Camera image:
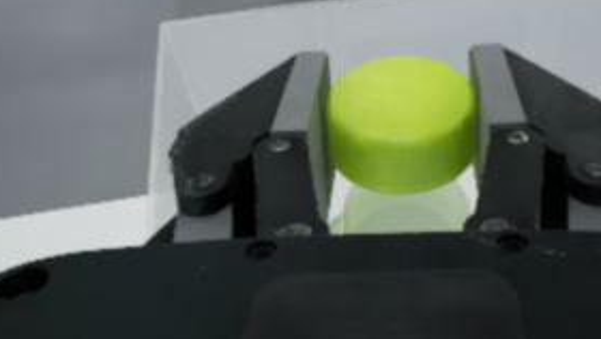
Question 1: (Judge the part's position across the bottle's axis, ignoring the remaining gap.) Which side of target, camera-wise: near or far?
Far.

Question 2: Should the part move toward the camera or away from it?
toward

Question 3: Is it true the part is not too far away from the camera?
No

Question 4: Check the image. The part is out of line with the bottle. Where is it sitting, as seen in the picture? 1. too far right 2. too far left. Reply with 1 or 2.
2

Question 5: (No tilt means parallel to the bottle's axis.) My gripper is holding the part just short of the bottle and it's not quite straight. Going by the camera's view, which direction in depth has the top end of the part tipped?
Away from the camera

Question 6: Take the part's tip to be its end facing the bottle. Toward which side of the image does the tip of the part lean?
Right

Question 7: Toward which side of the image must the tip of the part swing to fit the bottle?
Left
